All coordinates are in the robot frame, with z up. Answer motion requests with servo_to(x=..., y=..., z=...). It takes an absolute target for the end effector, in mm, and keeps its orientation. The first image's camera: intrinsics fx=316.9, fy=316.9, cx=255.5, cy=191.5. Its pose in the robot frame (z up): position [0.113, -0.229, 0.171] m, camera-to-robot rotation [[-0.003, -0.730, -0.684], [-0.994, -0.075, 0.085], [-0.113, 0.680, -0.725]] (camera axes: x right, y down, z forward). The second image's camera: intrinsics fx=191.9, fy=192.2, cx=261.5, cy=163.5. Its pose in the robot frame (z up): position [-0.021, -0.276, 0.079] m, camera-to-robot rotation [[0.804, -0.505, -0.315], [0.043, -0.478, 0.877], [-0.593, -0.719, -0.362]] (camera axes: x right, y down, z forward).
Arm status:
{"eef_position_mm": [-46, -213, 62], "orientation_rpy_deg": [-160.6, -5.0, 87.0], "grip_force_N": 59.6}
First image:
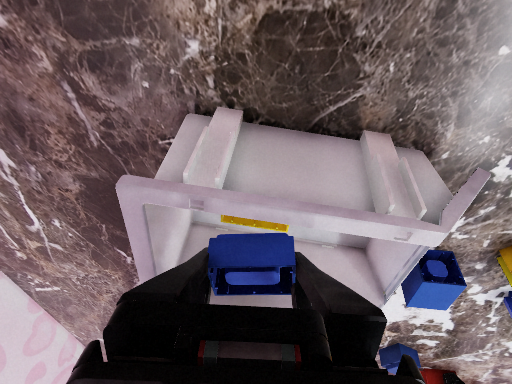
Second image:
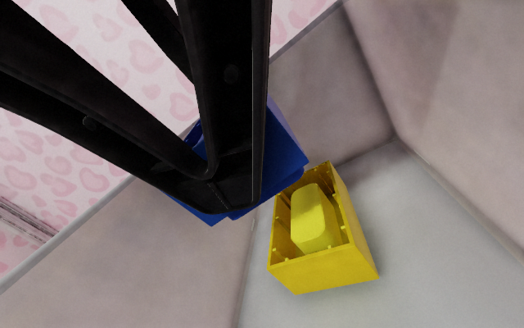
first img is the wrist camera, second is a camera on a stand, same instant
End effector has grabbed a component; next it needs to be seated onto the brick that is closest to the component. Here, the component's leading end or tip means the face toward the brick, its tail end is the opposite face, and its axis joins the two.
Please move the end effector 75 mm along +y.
servo_to(x=-46, y=-138, z=62)

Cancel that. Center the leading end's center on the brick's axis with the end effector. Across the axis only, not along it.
servo_to(x=-44, y=-212, z=62)

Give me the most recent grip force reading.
59.6 N
